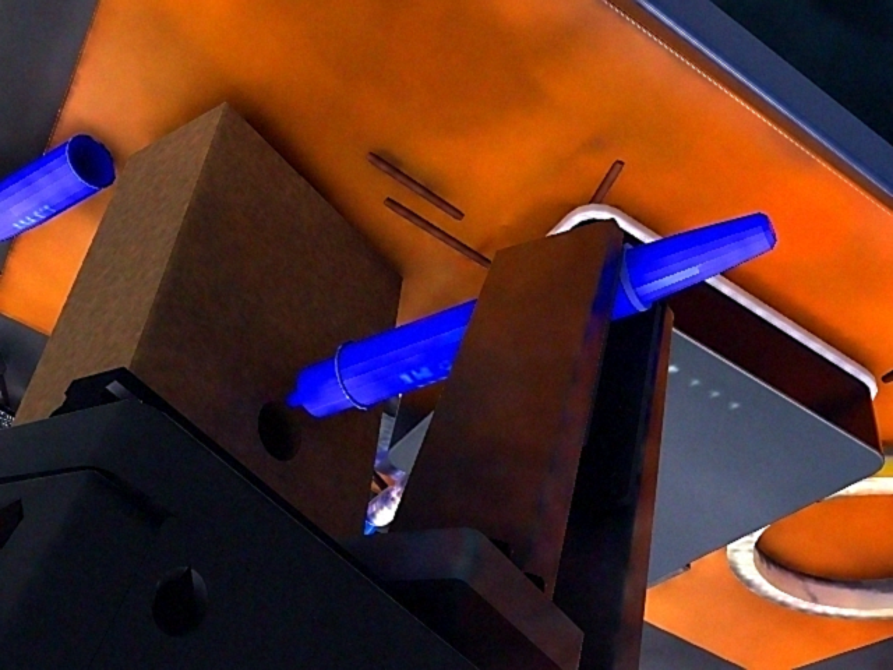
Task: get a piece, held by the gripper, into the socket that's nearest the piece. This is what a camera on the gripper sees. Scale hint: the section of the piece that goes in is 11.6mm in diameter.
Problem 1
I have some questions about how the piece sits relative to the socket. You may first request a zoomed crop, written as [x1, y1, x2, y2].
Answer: [230, 280, 430, 480]
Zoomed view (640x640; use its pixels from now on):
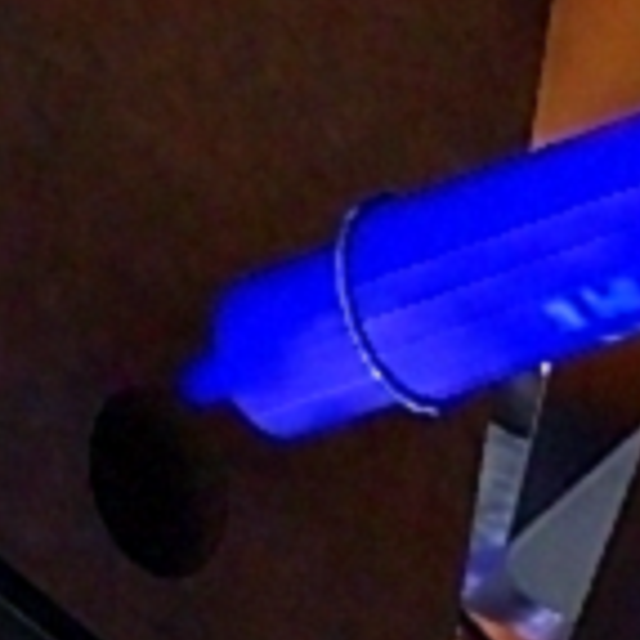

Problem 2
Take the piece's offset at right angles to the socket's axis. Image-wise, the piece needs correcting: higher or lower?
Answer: Lower

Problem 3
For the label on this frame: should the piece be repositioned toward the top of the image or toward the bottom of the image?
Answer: Bottom

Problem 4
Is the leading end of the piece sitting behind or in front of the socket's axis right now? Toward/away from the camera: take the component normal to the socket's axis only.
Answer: behind

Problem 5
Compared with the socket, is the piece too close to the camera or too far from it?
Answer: Too far
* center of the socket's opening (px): [161, 479]
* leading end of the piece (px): [184, 387]
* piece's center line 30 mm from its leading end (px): [524, 268]
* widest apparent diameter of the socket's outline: 200 px
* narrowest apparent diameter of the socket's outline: 133 px
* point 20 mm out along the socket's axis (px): [382, 413]
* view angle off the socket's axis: 49°
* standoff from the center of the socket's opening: 2.0 mm
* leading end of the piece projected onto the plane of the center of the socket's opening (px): [164, 394]
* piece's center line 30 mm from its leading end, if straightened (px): [523, 279]
